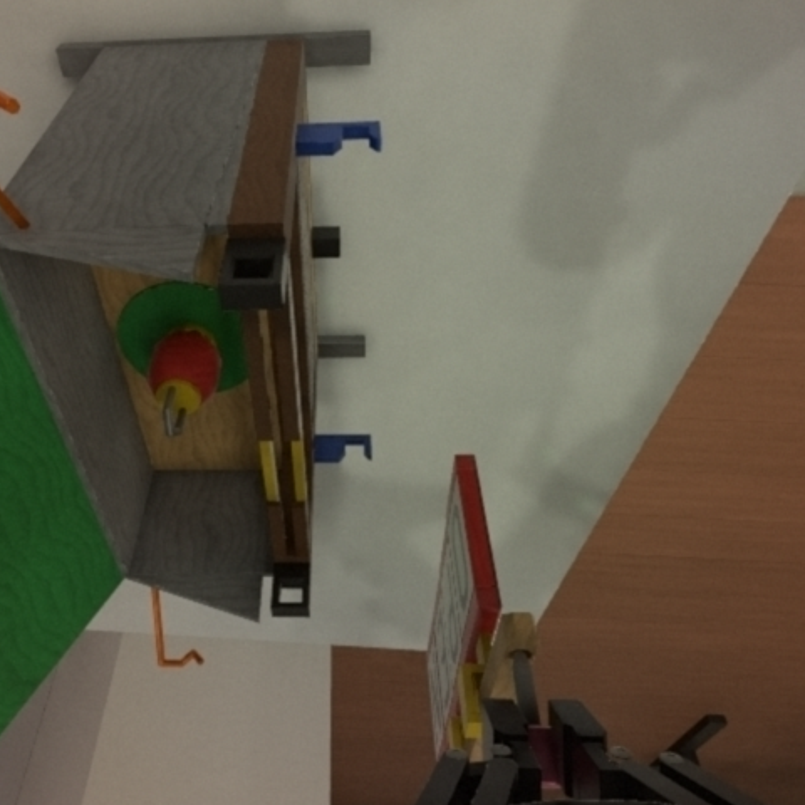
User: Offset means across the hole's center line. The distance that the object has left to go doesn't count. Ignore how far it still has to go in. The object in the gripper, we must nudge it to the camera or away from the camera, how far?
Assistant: Away from the camera, 3.6 mm.
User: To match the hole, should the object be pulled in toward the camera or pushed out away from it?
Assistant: Pushed out
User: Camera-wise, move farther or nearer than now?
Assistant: Farther
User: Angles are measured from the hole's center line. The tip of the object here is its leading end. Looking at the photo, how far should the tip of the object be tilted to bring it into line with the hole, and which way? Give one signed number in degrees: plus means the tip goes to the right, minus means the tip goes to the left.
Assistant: -2.5°
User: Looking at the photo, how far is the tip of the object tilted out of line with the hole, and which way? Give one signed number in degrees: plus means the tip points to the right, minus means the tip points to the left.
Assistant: 2.5°
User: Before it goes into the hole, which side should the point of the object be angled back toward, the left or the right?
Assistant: It should be angled back toward the left.
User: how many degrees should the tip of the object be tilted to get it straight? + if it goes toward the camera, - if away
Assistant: -12.4°
